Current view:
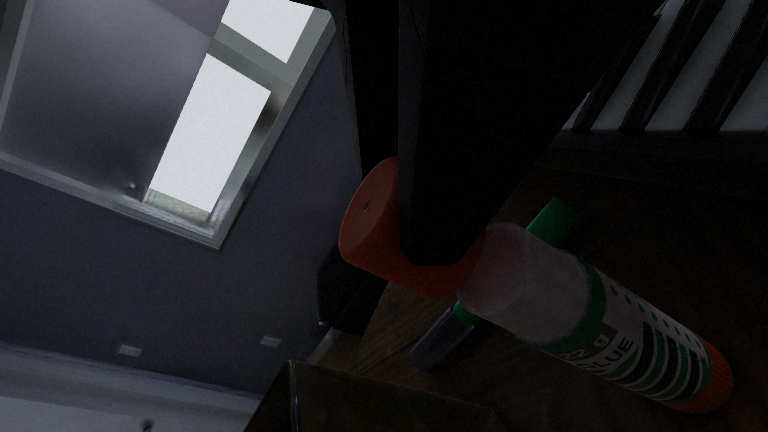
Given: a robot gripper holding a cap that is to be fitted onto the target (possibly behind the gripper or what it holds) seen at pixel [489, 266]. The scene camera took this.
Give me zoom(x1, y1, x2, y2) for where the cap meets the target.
zoom(320, 160, 560, 400)
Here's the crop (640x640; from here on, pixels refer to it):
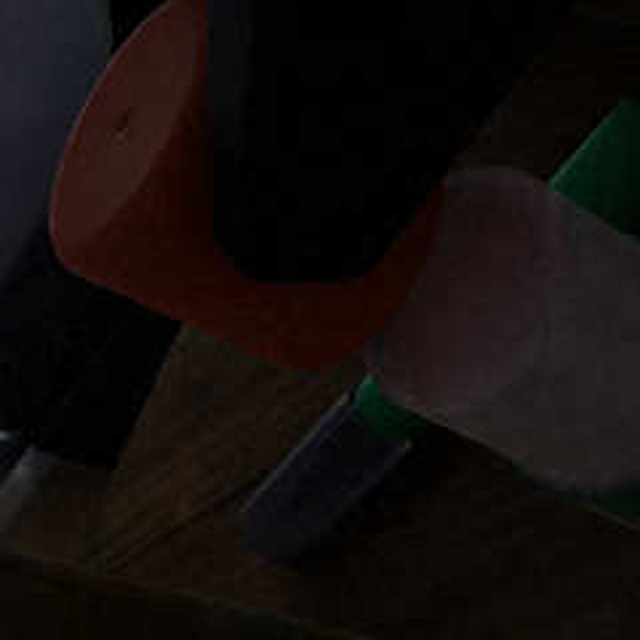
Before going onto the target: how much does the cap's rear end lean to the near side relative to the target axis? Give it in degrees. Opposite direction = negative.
0
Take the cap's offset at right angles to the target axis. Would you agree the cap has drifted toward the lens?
No
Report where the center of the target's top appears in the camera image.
(453,284)
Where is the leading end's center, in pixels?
(336,233)
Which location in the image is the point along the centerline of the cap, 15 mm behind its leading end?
(204,164)
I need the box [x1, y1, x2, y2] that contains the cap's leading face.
[247, 107, 447, 370]
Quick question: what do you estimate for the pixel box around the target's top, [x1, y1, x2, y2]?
[358, 165, 569, 414]
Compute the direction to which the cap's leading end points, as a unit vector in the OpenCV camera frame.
[0.82, 0.43, 0.39]
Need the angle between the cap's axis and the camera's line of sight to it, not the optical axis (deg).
56
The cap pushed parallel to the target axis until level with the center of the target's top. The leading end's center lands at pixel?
(398,266)
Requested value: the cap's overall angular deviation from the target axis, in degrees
1
